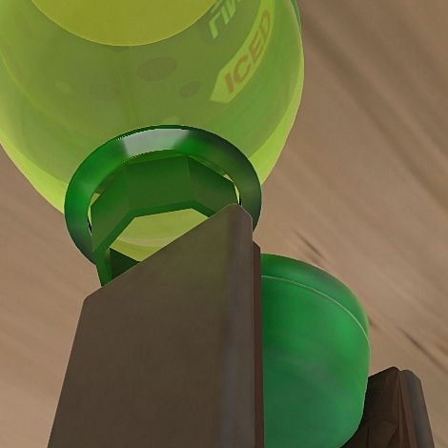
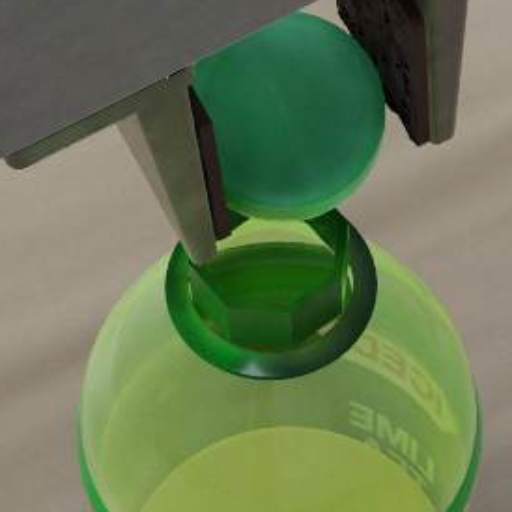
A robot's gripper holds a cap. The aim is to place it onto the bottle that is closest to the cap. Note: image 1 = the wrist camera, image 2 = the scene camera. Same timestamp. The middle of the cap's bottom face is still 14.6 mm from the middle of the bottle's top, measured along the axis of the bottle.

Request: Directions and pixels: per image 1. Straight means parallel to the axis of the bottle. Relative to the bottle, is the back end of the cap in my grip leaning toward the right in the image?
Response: No

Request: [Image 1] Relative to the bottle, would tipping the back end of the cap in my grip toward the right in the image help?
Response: Yes

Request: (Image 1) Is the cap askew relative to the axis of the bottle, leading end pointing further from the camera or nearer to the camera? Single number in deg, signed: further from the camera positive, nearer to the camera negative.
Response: -5

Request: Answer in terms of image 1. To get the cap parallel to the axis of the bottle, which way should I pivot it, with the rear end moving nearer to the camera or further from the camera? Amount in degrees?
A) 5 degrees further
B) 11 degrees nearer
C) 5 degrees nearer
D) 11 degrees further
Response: C

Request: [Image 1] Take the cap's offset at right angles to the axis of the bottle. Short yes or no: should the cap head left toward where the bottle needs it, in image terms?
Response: Yes

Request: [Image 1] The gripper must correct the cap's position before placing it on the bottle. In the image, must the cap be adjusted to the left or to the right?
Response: To the left
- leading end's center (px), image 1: x=266, y=321
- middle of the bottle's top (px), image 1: x=173, y=264
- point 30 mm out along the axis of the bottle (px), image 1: x=195, y=417
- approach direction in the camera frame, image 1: [-0.14, -0.68, 0.72]
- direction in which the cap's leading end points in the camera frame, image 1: [0.17, -0.76, 0.63]
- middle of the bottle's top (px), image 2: x=268, y=242
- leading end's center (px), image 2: x=281, y=126
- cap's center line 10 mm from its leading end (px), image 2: x=283, y=113
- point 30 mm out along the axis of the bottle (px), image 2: x=263, y=143
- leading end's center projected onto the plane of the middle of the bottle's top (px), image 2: x=283, y=174
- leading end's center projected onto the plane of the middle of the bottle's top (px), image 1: x=249, y=255

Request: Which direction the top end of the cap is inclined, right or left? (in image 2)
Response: It is inclined to the right.
